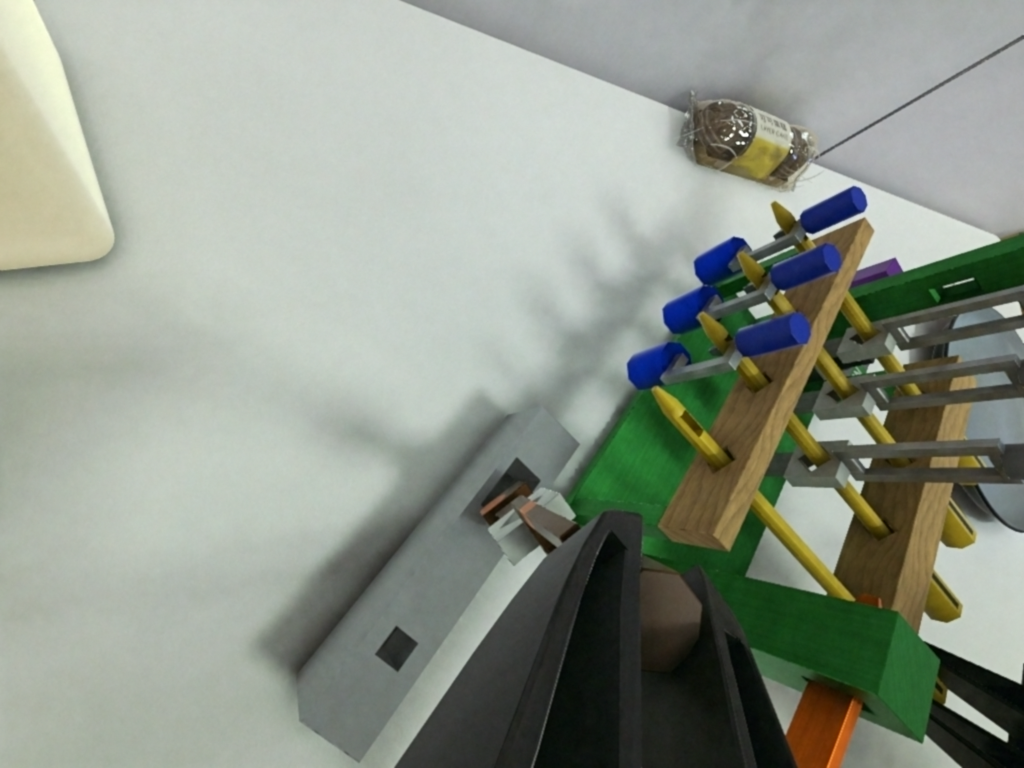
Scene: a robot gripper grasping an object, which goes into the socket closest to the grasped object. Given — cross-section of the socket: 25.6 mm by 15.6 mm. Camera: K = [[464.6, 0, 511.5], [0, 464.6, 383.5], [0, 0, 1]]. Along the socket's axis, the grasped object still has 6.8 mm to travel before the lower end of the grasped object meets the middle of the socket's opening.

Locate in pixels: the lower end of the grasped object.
(506, 505)
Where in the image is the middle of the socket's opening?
(511, 492)
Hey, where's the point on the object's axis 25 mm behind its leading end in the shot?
(516, 513)
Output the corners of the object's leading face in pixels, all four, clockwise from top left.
(478, 510), (518, 480), (533, 500), (493, 531)
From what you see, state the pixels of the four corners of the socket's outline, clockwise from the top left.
(516, 456), (541, 480), (506, 529), (480, 504)
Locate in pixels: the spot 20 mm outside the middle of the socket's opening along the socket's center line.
(534, 494)
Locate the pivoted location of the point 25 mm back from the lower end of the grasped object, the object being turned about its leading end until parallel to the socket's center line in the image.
(536, 510)
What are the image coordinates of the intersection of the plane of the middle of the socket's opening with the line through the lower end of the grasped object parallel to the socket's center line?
(499, 504)
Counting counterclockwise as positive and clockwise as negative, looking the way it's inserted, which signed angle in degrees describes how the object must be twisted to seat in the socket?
13°
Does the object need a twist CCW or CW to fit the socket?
It needs a 13° twist CCW.
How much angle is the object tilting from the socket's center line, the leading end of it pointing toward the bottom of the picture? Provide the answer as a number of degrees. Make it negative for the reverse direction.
-4
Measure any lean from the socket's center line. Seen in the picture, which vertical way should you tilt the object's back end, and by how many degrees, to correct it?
Up, 4°
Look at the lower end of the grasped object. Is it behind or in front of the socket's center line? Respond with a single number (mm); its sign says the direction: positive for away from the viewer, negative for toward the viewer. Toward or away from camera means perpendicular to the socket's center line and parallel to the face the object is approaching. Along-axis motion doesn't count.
-5.0
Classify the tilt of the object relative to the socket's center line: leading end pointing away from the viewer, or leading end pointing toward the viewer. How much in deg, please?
17° away
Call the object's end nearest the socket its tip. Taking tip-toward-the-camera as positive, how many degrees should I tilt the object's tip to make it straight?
17 degrees
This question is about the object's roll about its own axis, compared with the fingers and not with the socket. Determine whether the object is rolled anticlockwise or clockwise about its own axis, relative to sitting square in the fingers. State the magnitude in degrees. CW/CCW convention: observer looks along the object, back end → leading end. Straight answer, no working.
13° clockwise
